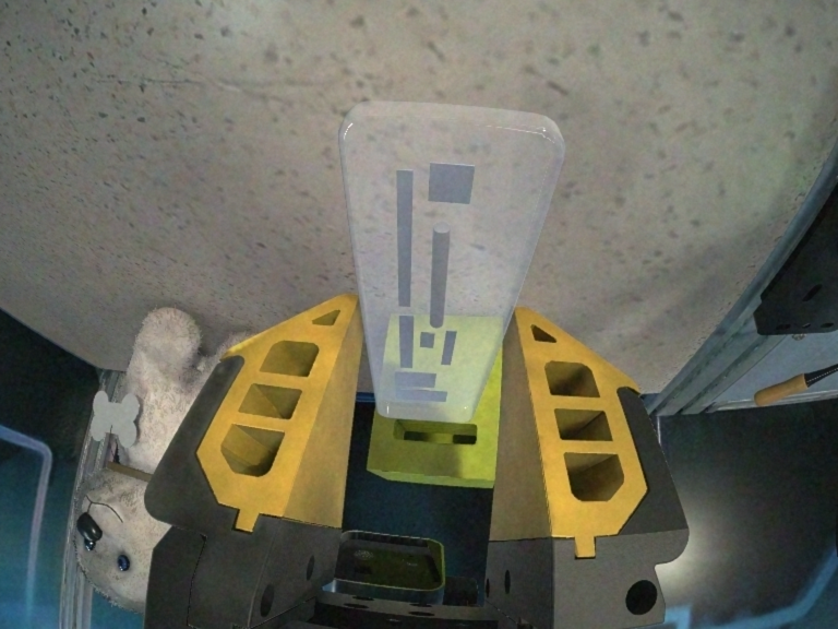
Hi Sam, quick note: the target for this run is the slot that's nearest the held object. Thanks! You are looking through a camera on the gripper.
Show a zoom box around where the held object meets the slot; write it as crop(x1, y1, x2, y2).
crop(200, 200, 560, 560)
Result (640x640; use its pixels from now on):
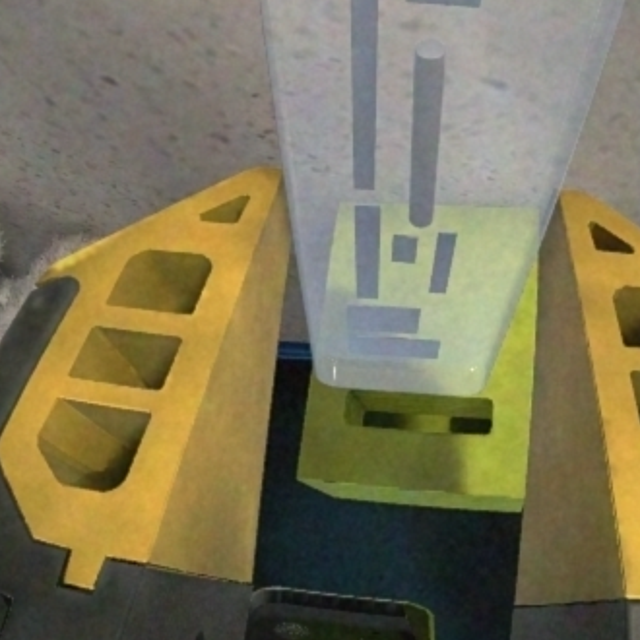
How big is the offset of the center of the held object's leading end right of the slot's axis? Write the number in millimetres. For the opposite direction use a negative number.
-0.2
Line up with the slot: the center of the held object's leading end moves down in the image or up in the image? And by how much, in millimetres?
up, 0.3 mm
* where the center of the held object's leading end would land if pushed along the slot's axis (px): (417, 413)
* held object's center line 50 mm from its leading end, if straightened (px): (362, 300)
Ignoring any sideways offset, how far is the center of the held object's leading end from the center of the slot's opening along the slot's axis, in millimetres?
Can't tell exactly when looking along the axis: probably 21 to 42 mm. A side view would settle it.
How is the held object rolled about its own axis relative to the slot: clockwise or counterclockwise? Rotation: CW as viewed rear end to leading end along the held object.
counterclockwise
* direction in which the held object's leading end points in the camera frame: [-0.02, 0.57, 0.82]
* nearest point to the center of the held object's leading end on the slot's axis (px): (401, 378)
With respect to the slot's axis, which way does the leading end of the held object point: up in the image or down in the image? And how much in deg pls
down, 6.4°
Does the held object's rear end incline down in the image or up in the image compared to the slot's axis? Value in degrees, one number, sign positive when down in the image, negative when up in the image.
-6.4
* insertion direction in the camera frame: [0.14, 0.47, 0.87]
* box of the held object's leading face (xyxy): [323, 359, 476, 398]
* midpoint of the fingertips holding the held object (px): (420, 189)
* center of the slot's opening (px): (417, 412)
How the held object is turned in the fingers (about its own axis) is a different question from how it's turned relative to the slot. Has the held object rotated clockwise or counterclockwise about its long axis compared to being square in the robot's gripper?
counterclockwise
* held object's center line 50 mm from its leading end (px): (411, 268)
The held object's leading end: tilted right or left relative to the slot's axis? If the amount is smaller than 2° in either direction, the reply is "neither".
left
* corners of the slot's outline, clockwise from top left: (347, 388), (494, 398), (491, 435), (342, 424)
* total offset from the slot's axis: 0.4 mm
